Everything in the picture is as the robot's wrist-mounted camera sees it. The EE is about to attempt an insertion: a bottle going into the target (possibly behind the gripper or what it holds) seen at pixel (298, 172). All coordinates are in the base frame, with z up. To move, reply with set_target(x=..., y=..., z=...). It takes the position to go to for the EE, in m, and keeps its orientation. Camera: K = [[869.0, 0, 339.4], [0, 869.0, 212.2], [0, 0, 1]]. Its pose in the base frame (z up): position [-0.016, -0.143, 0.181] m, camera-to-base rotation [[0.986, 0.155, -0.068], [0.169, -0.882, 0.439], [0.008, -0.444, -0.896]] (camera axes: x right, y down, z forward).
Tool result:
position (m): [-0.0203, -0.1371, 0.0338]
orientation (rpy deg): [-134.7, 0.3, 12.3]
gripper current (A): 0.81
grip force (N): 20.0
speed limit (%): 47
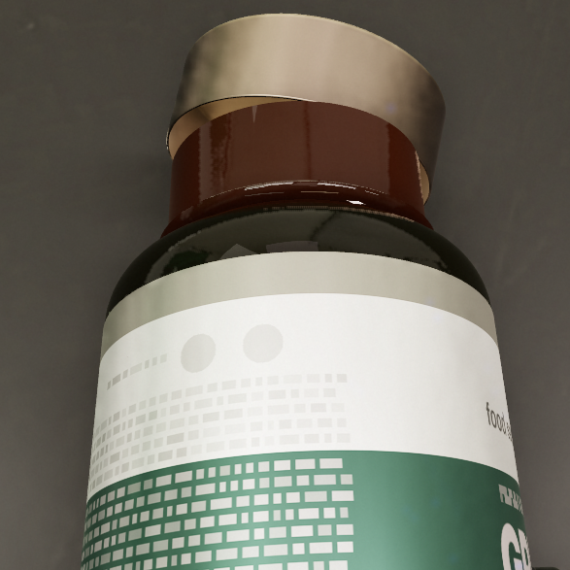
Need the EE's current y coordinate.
-0.1371 m

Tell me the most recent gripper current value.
0.81 A
